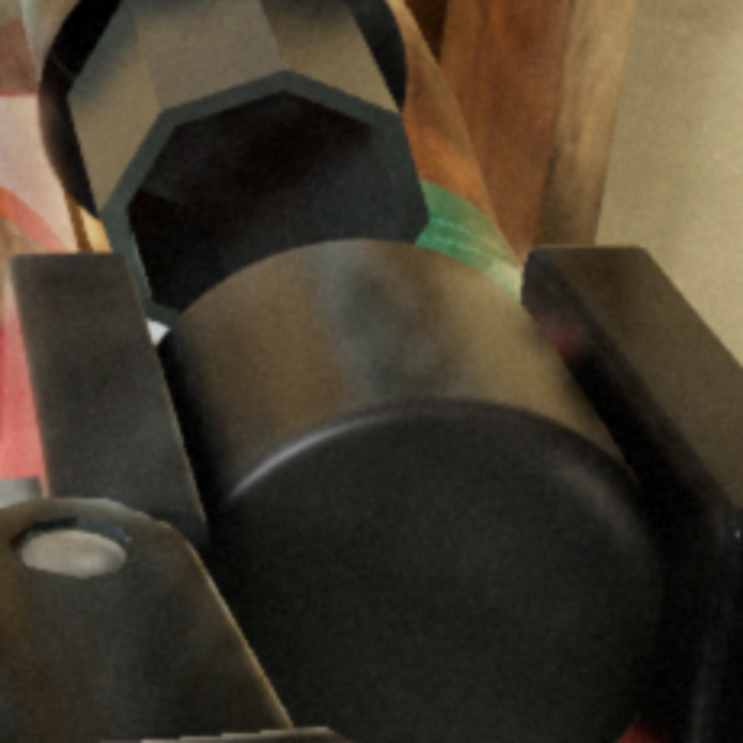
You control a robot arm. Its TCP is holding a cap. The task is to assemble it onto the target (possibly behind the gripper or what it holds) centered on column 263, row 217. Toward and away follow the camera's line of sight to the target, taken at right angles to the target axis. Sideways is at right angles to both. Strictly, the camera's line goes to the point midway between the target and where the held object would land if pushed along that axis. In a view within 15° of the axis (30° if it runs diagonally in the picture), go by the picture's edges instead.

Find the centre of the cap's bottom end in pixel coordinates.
[343, 442]
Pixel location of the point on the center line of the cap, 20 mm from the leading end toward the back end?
[419, 634]
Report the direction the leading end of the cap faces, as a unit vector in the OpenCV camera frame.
[-0.01, -0.40, 0.92]
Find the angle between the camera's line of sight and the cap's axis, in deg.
32 deg
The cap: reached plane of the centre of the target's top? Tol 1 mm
No
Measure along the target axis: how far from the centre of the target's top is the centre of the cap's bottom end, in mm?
22.1 mm
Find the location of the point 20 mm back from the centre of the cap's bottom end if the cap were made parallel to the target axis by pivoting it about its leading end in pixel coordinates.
[427, 669]
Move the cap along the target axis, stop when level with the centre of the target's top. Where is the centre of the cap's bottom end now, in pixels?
[268, 241]
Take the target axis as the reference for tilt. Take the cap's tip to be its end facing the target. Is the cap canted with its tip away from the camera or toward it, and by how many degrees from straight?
Tip away from the camera, 7°
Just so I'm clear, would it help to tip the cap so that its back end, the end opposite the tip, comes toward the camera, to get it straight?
No
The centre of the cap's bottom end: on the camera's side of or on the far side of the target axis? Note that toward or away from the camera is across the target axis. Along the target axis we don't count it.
Far side
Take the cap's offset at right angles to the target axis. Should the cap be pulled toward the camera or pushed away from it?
pulled
